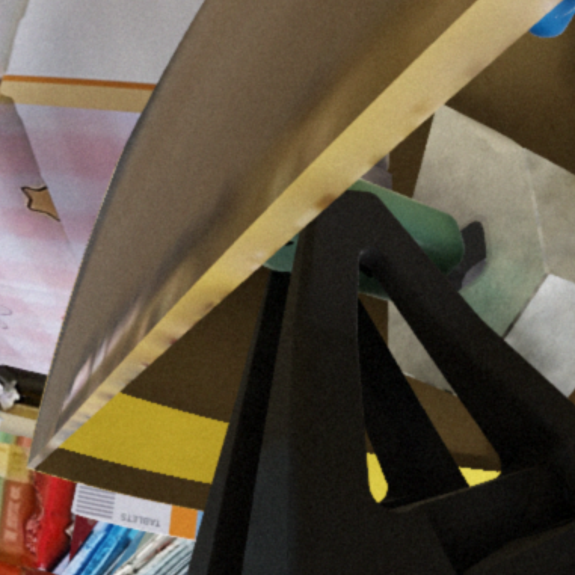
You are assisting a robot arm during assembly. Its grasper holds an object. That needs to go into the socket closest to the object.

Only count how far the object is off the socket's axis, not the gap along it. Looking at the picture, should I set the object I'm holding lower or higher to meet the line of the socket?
higher

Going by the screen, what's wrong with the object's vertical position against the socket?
It's low

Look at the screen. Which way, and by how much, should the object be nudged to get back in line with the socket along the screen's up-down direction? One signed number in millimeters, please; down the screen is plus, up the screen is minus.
-0.8 mm

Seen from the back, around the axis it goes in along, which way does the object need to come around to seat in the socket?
Clockwise

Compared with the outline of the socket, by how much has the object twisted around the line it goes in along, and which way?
Anticlockwise, 12.0°.

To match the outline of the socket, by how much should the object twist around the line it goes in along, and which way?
Clockwise, 12.0°.

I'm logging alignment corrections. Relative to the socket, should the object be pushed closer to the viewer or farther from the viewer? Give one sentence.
It should be pushed closer to the viewer.
